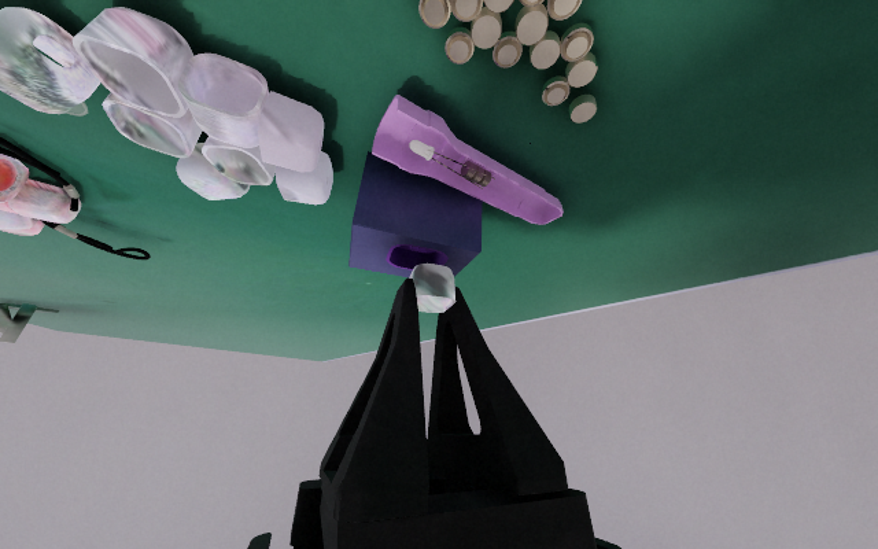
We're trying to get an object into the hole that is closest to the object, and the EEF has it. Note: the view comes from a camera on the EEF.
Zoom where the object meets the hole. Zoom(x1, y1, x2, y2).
zoom(330, 200, 490, 360)
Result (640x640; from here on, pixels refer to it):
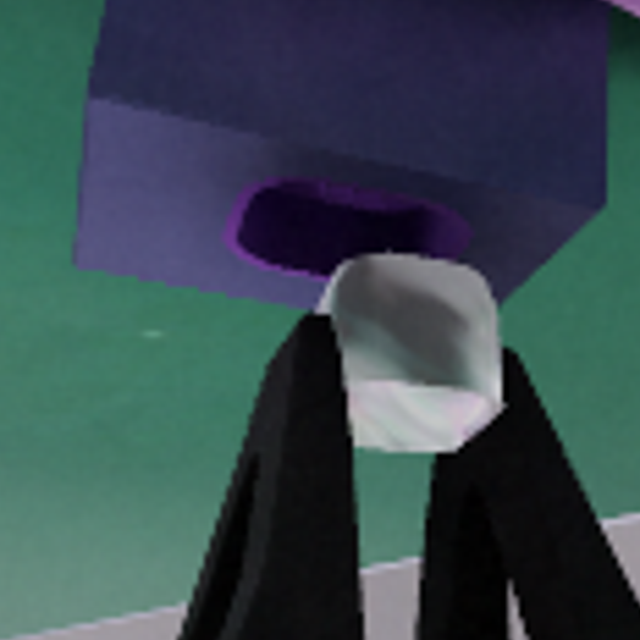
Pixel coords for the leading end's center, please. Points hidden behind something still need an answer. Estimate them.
(402, 285)
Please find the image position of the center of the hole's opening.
(345, 238)
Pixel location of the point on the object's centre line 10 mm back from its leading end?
(402, 363)
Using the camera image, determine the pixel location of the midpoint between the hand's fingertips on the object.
(393, 349)
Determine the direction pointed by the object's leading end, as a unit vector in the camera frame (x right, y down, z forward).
[-0.01, -0.88, 0.47]
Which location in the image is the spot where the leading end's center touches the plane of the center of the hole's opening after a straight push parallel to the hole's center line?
(404, 266)
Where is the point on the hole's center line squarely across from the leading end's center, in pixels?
(342, 257)
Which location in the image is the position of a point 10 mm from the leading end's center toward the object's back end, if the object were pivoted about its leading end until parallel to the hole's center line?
(395, 366)
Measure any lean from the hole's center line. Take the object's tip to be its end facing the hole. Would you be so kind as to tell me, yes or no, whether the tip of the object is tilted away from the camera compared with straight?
Yes
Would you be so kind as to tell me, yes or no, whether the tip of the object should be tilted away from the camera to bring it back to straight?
No
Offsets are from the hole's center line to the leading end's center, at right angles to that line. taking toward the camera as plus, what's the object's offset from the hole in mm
-6.0 mm
